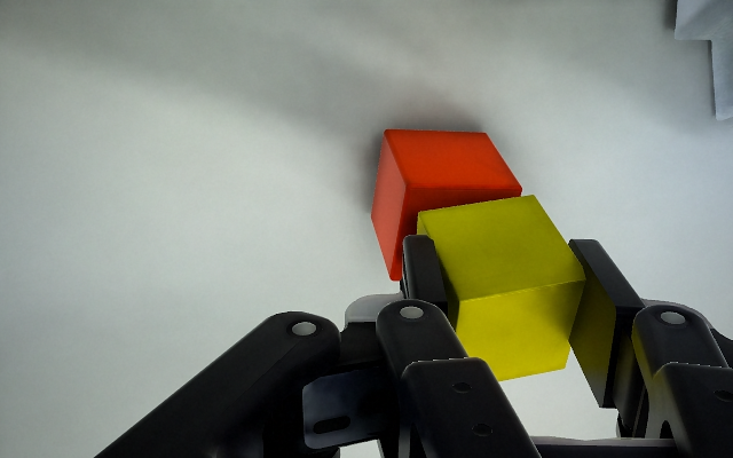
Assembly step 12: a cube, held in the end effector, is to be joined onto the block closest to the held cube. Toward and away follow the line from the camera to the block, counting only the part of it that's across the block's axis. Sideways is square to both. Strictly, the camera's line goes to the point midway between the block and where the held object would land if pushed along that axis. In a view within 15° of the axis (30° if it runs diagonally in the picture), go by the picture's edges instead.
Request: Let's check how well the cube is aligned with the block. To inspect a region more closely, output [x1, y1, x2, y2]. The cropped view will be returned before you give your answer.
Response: [380, 140, 620, 380]
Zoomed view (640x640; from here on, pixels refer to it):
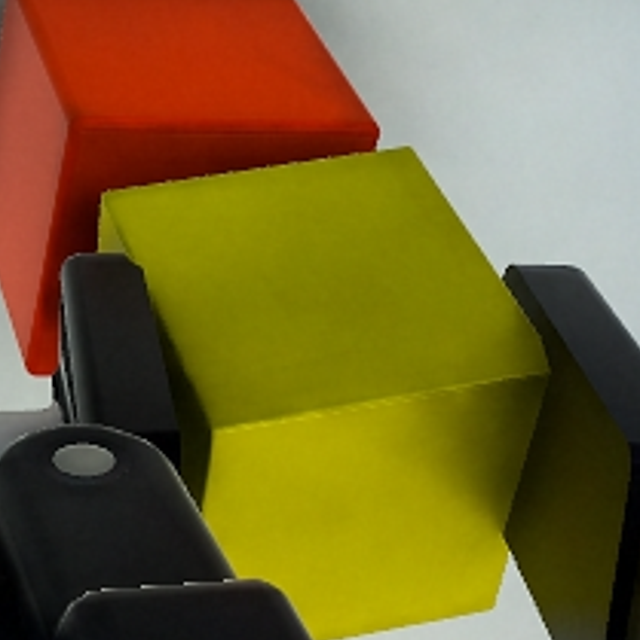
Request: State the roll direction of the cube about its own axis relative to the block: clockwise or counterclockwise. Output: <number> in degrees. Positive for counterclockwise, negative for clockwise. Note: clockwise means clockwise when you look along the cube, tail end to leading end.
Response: 8
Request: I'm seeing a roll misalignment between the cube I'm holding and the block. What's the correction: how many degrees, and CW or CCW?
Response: 8° CW
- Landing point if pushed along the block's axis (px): [232, 273]
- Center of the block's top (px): [202, 259]
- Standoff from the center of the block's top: 3.0 mm
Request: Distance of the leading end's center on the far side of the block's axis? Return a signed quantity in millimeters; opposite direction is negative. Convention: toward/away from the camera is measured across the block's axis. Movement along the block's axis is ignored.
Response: 3.1
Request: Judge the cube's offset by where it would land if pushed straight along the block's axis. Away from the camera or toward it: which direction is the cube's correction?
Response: Toward the camera.
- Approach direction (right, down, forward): [-0.18, -0.57, 0.80]
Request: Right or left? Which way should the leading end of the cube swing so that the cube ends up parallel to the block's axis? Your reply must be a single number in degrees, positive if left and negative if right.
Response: -1
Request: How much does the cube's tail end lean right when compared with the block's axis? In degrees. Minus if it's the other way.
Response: 1
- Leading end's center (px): [241, 291]
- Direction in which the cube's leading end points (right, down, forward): [-0.23, -0.63, 0.74]
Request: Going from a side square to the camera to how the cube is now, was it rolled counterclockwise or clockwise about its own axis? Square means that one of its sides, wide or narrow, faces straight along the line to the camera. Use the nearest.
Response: Clockwise
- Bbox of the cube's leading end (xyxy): [83, 142, 412, 429]
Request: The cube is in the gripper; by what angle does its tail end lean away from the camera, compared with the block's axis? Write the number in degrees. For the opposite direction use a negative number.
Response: 6
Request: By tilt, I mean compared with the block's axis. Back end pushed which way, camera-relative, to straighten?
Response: Toward the camera.
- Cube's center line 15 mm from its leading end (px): [299, 402]
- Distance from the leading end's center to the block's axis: 3.7 mm
